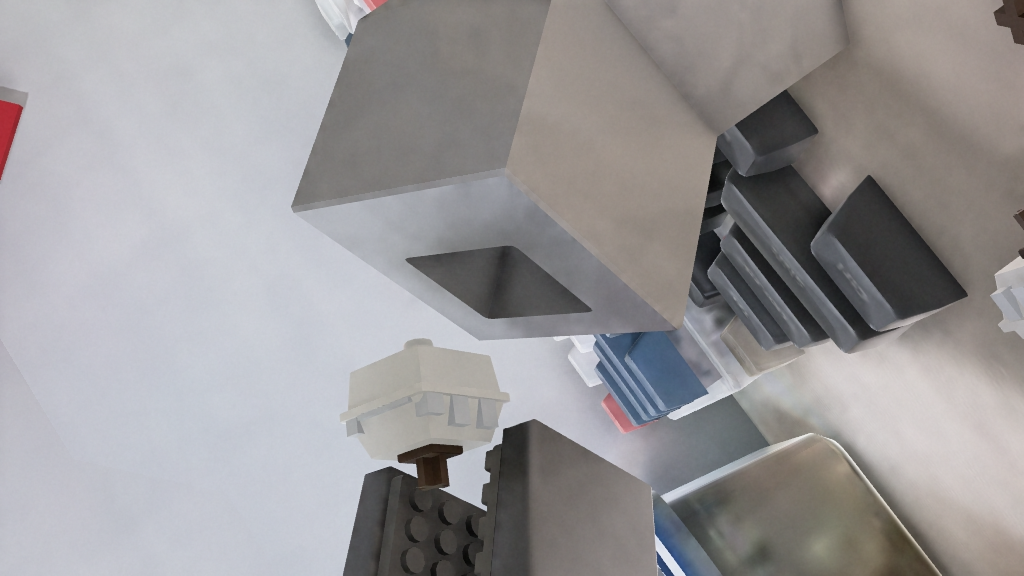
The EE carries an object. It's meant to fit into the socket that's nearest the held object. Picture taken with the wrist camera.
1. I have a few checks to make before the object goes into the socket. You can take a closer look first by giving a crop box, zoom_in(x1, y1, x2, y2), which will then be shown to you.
zoom_in(200, 106, 670, 576)
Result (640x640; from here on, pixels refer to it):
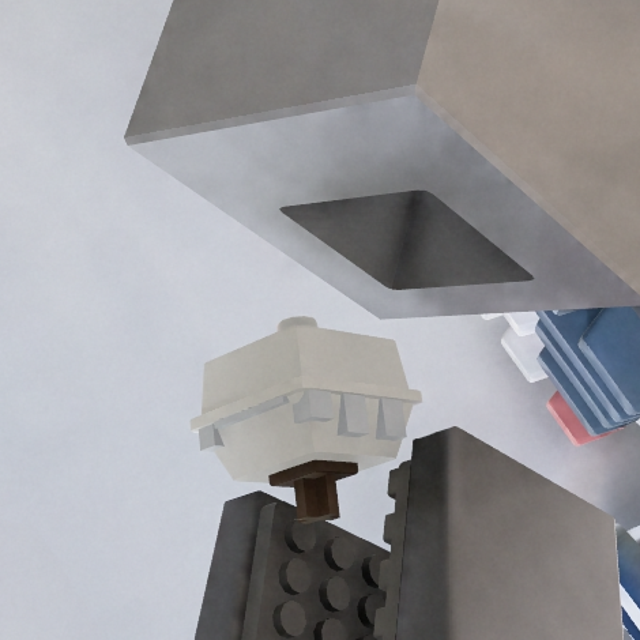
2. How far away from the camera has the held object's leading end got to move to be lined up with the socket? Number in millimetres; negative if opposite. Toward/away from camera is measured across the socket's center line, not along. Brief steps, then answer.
Leading end at [296, 321], socket at [407, 244]
Gap along the axis ≈ 6.6 mm
Pushed straight in, it lands at [315, 257]
Its miss has a component of 37.2 px further from the camera
Scale that way ≈ 4.17 px/mm
Offset = 37.2 / 4.17 = 8.9 mm
=> -8.9
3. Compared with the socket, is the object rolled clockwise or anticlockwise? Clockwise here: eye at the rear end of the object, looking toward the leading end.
Anticlockwise
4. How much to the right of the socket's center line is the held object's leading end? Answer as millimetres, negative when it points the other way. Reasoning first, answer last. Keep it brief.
Leading end at [296, 321], socket at [407, 244]
Gap along the axis ≈ 6.6 mm
Pushed straight in, it lands at [315, 257]
Its miss has a component of 85.2 px to the left
Scale that way ≈ 11.02 px/mm
Offset = 85.2 / 11.02 = 7.7 mm
=> -7.7
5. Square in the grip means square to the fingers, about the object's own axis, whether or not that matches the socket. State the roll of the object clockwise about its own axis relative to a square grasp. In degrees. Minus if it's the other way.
-1
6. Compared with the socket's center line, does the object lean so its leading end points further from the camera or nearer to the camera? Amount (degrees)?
1 degree nearer
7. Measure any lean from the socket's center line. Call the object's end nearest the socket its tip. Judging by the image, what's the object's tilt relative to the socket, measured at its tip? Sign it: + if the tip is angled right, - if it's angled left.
-22°
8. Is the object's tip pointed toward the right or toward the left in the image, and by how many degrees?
Toward the left, 22°
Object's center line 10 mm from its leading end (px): [308, 427]
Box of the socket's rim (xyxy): [275, 188, 538, 290]
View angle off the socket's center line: 67 degrees
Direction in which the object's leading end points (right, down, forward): [-0.14, -0.93, 0.33]
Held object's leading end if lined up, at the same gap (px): [389, 311]
